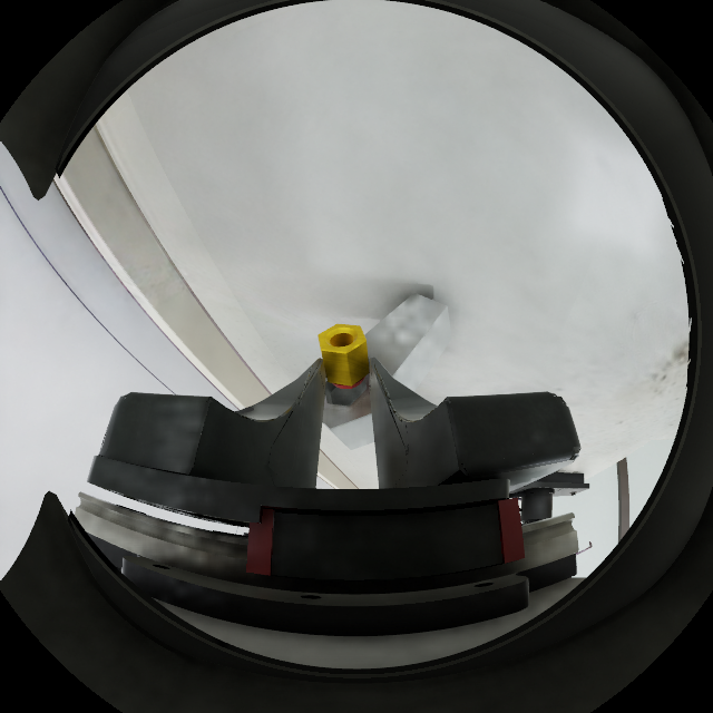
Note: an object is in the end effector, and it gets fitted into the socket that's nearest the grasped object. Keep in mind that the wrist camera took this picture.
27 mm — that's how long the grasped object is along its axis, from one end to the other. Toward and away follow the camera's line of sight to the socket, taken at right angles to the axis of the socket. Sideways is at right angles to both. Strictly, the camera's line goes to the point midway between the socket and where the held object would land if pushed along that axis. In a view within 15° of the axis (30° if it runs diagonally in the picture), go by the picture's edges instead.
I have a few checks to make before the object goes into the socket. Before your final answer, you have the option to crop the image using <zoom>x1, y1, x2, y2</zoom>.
<zoom>310, 330, 440, 460</zoom>
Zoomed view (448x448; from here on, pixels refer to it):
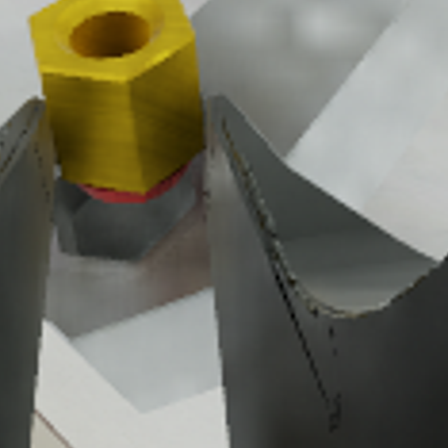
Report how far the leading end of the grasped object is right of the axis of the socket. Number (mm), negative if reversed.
4.2
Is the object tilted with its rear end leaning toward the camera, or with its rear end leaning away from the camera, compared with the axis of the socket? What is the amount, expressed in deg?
Away, 3°
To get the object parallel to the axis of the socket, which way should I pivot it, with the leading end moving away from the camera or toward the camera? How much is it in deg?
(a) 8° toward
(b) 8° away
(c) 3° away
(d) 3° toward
c
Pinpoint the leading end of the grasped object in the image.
(130, 162)
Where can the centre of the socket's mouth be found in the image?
(119, 193)
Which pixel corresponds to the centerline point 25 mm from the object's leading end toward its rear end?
(110, 35)
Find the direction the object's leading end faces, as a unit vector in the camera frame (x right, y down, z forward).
[0.09, 0.76, 0.64]
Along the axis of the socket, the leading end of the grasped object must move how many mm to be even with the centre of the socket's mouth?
6.8 mm
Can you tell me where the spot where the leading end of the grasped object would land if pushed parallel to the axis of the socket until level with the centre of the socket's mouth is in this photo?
(145, 185)
